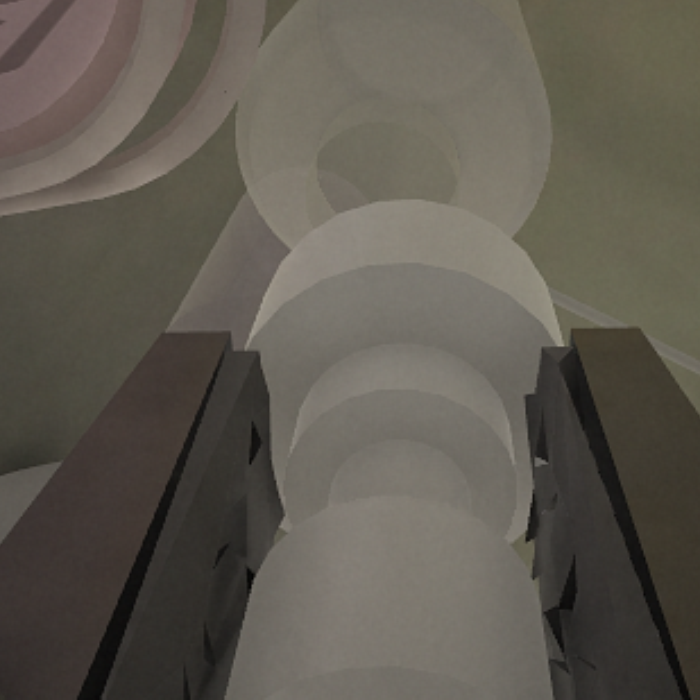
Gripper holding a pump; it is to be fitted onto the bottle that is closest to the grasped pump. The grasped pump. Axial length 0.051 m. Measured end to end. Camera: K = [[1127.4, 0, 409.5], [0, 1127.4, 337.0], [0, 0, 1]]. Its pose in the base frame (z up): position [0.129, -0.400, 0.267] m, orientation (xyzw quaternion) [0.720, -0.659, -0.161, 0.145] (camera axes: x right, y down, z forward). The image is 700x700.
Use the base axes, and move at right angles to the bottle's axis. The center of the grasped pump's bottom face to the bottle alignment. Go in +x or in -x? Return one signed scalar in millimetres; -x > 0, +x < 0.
3.1
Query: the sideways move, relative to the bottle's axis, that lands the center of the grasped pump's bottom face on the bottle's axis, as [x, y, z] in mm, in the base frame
[-3.1, 4.9, 0.0]
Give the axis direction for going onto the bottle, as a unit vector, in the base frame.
[0.00, 0.00, -1.00]
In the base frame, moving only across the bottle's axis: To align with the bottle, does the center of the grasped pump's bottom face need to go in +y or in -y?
+y
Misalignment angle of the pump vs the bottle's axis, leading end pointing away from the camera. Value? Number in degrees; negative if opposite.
-0.3
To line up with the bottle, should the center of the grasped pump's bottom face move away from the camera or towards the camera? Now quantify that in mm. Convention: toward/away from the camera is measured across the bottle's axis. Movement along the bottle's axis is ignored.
3.4 mm away
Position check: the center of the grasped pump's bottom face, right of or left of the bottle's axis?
Right
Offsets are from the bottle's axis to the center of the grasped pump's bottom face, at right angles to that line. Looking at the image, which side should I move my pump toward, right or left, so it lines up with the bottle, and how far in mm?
Left, 4.7 mm
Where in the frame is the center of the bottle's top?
(388, 166)
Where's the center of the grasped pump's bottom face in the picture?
(408, 341)
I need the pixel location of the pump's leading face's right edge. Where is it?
(555, 362)
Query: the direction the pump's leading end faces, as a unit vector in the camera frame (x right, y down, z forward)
[0.03, -0.43, 0.90]
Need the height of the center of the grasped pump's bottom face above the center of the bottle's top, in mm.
60.5
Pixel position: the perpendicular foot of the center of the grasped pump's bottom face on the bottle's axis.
(347, 368)
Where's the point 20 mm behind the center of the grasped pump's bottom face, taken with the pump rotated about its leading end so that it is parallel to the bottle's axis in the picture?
(395, 466)
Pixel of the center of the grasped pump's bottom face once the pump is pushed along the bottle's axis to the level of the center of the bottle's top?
(426, 147)
